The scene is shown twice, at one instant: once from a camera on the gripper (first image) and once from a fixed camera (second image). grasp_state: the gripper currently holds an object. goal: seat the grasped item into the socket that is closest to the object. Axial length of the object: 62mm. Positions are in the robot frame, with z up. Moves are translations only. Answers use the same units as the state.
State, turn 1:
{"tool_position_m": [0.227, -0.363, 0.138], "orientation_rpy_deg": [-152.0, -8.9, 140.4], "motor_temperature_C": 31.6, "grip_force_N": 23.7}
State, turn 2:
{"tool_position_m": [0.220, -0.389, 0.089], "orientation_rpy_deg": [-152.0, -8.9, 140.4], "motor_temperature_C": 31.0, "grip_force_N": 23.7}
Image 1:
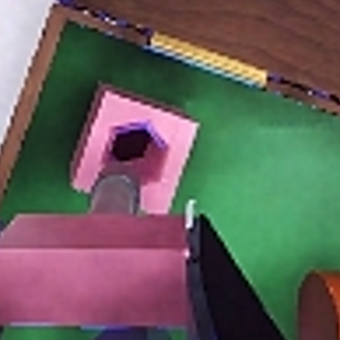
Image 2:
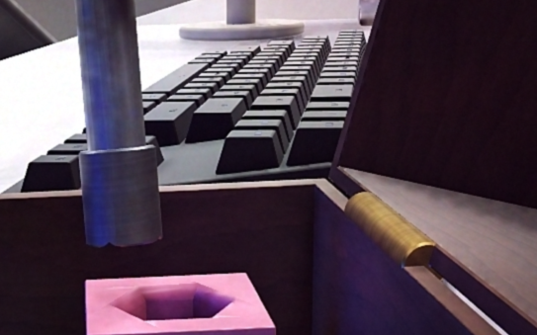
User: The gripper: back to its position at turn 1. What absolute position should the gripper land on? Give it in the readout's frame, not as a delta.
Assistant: [0.227, -0.363, 0.138]
